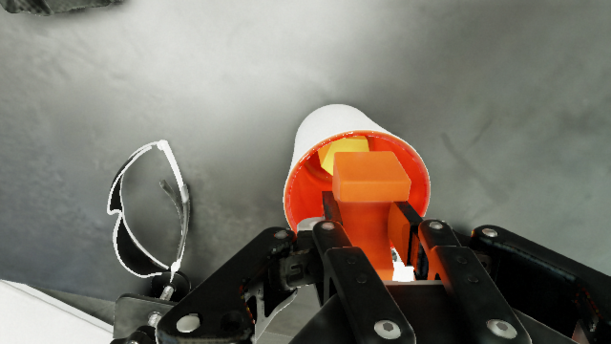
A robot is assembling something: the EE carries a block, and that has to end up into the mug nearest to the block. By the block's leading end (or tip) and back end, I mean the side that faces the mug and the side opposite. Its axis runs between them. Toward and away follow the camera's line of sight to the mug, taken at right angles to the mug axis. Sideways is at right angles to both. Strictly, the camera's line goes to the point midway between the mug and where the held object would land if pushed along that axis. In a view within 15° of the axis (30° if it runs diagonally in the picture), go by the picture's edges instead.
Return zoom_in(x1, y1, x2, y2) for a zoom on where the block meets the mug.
zoom_in(170, 40, 440, 310)
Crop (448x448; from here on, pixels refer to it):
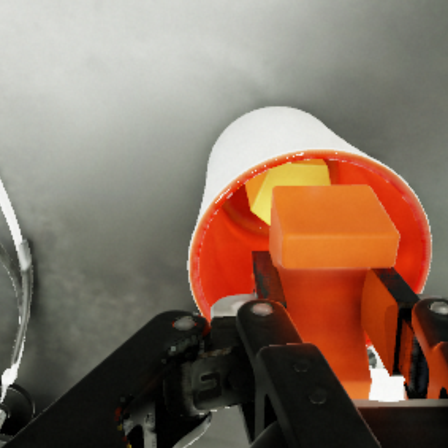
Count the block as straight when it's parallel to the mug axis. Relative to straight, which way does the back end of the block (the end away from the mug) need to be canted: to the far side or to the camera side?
Camera side
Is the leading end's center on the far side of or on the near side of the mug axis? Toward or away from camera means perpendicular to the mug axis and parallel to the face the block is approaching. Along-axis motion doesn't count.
Near side
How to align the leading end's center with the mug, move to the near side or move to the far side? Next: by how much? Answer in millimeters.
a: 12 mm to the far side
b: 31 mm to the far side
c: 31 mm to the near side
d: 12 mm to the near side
a
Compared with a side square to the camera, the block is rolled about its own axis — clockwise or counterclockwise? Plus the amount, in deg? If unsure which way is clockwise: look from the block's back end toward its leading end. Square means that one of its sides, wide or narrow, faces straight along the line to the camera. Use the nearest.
19° clockwise
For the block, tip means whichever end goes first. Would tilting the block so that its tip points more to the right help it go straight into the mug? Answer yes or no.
no
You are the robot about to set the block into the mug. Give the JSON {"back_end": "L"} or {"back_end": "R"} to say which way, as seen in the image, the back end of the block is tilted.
{"back_end": "L"}
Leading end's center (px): (312, 268)
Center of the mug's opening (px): (311, 268)
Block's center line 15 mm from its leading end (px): (321, 297)
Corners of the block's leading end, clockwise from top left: (271, 183), (371, 183), (347, 339), (263, 341)
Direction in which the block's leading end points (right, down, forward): [-0.03, -0.49, 0.87]
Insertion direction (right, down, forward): [-0.04, -0.40, 0.92]
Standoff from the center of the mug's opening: 20 mm
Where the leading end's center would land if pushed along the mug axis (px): (302, 241)
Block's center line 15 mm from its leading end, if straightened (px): (322, 292)
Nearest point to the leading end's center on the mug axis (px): (322, 297)
